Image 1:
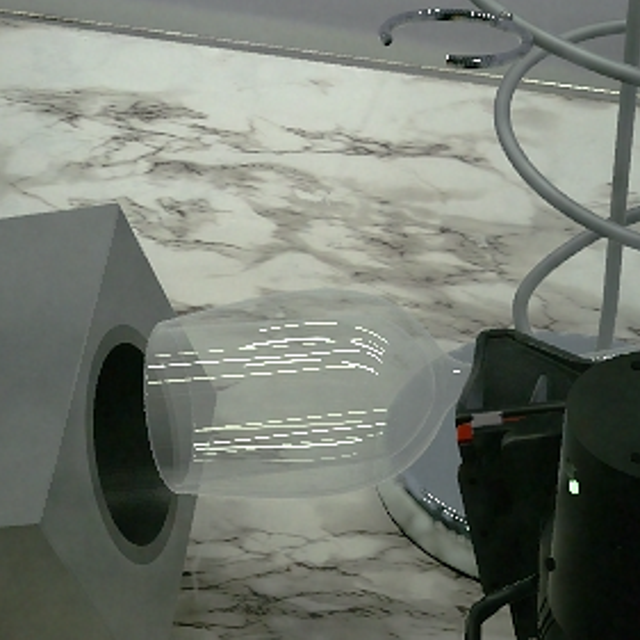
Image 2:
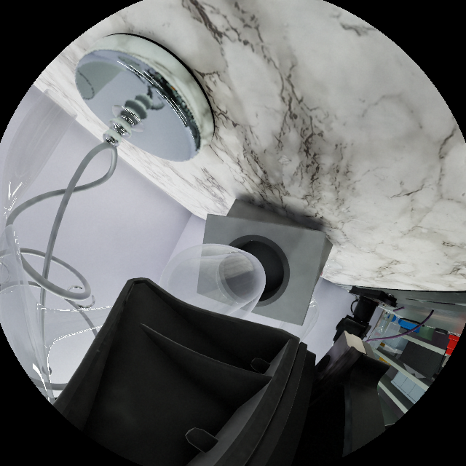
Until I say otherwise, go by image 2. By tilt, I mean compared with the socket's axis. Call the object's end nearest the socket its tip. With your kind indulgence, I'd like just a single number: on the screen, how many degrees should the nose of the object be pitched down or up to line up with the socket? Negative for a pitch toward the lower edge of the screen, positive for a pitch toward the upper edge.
+5°

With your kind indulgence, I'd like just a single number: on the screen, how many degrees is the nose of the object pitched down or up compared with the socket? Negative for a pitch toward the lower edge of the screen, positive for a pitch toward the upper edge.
-5°

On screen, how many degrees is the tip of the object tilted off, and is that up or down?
5°, down

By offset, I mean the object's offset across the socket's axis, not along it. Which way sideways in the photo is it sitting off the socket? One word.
left

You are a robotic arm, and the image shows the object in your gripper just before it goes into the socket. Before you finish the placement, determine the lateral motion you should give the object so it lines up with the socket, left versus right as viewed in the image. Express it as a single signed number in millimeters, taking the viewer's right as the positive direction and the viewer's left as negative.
+10.4 mm

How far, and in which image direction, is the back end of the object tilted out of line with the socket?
3° to the left

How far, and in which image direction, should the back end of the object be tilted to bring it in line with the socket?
3° to the right

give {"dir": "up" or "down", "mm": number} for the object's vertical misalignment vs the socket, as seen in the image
{"dir": "down", "mm": 4.6}
